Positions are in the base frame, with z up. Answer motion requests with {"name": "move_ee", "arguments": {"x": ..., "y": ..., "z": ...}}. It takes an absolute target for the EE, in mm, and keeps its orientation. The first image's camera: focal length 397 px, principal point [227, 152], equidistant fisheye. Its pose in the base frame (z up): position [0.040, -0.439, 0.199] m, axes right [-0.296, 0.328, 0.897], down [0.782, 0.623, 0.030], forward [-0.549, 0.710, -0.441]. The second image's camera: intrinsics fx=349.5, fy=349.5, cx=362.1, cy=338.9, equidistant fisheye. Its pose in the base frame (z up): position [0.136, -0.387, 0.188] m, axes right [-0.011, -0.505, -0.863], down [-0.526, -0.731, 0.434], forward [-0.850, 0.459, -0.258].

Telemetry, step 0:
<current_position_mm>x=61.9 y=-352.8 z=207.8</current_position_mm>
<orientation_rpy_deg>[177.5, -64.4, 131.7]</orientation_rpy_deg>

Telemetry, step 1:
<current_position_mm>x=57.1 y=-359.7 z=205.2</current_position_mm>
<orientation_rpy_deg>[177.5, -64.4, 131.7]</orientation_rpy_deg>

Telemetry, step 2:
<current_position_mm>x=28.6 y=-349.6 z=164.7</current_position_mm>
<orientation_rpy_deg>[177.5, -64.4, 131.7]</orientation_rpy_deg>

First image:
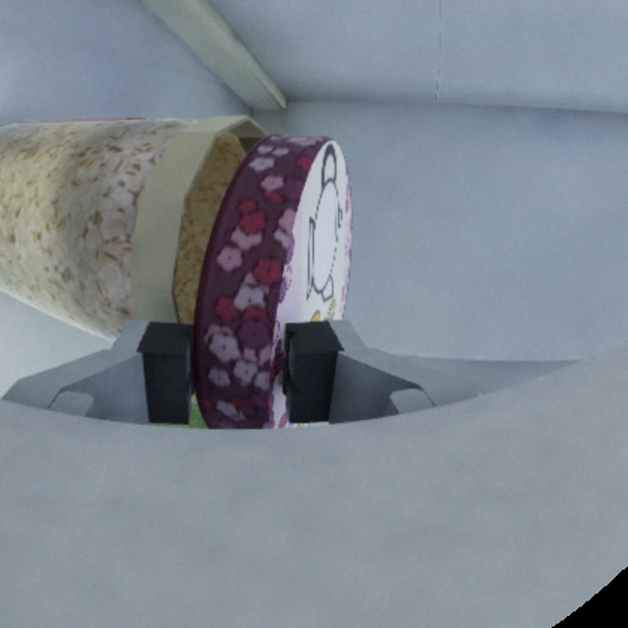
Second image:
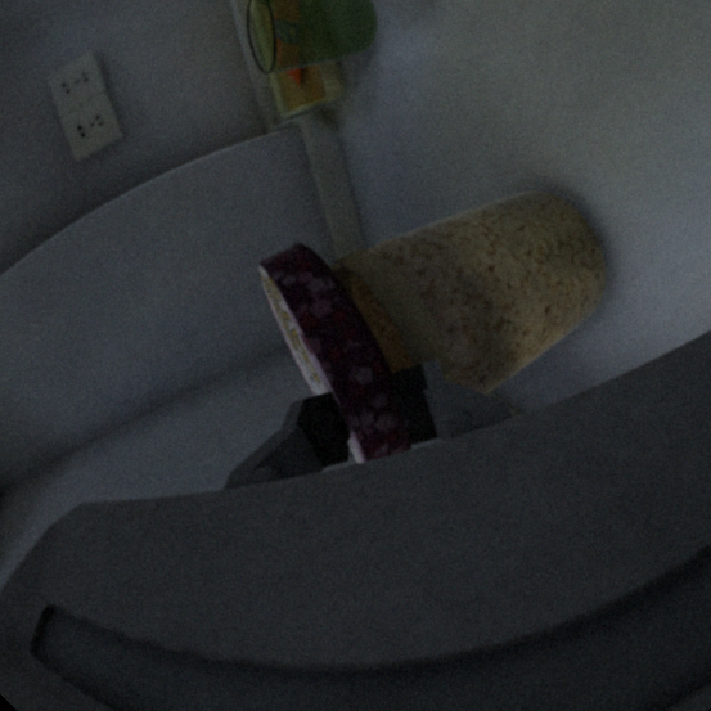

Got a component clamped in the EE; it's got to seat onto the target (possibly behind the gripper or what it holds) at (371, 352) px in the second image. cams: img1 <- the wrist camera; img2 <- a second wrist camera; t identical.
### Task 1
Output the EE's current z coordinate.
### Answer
164.7 mm

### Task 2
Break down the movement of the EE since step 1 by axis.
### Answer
x=-28.5 y=10.1 z=-40.5
